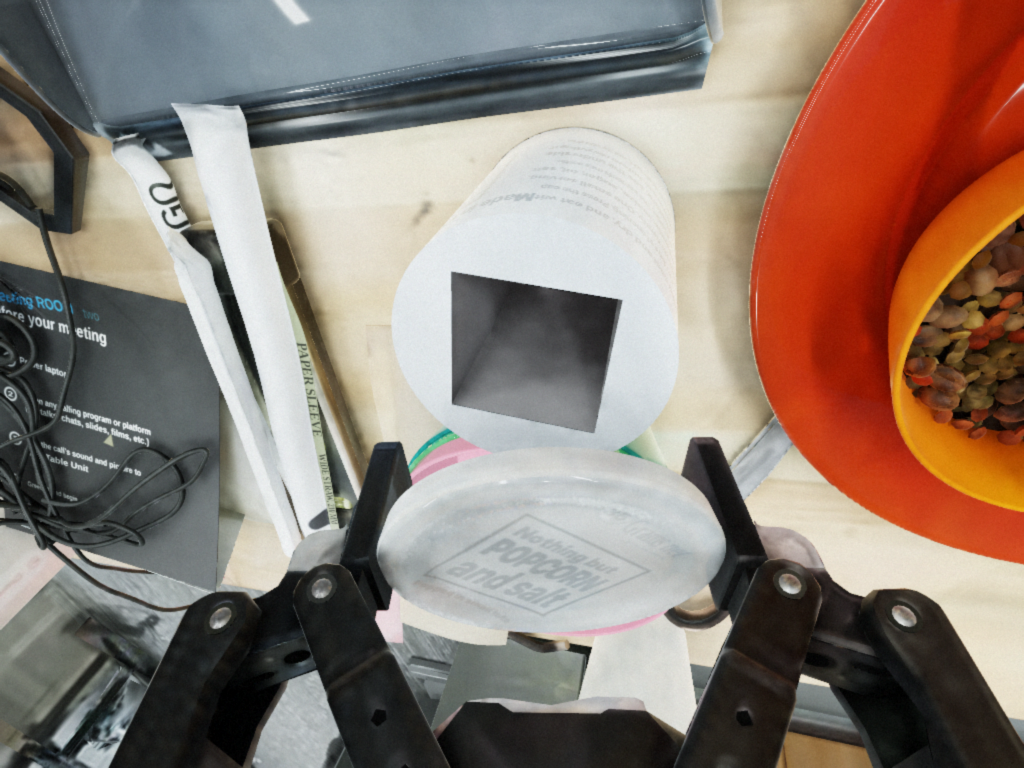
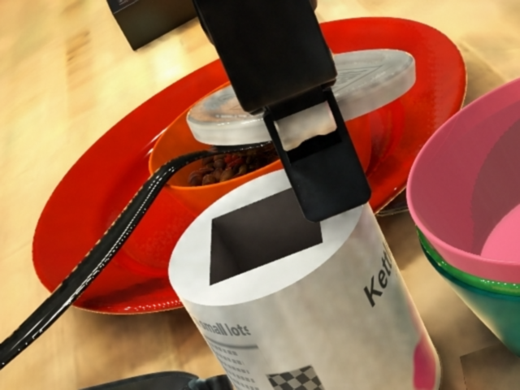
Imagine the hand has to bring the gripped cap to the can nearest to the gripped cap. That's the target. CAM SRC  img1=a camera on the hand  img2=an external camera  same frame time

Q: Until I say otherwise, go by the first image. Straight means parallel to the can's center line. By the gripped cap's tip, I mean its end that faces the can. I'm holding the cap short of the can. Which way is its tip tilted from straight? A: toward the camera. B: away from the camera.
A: A

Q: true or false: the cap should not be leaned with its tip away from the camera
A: false

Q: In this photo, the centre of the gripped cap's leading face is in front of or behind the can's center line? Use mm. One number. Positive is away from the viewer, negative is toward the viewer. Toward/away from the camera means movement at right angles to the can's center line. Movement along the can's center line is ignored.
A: 28

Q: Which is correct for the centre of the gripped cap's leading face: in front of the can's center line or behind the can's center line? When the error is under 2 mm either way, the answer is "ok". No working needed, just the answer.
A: Behind

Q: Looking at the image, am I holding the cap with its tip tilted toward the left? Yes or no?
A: Yes

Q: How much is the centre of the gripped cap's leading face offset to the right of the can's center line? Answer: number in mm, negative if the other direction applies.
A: 18

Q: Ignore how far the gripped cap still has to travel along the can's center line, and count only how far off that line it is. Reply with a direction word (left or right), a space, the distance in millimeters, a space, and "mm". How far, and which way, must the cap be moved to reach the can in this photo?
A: left 18 mm

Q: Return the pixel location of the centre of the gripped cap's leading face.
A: (547, 543)

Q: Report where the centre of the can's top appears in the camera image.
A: (527, 358)

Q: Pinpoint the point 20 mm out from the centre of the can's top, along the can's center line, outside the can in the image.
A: (508, 406)

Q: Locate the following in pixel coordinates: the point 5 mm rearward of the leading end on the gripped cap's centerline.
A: (548, 563)

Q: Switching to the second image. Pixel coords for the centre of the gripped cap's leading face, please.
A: (303, 104)

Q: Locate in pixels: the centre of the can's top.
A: (263, 229)

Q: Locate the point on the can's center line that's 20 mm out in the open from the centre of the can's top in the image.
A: (239, 185)

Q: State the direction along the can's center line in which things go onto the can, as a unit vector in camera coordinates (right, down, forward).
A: [0.41, 0.77, 0.49]

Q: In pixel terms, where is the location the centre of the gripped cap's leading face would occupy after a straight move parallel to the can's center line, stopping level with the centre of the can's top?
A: (338, 177)

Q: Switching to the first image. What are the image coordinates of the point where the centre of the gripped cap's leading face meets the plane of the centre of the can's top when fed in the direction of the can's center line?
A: (567, 452)

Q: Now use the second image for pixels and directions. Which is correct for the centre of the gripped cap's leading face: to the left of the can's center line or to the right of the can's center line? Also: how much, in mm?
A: 32 mm right

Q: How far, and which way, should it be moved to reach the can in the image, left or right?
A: 32 mm left
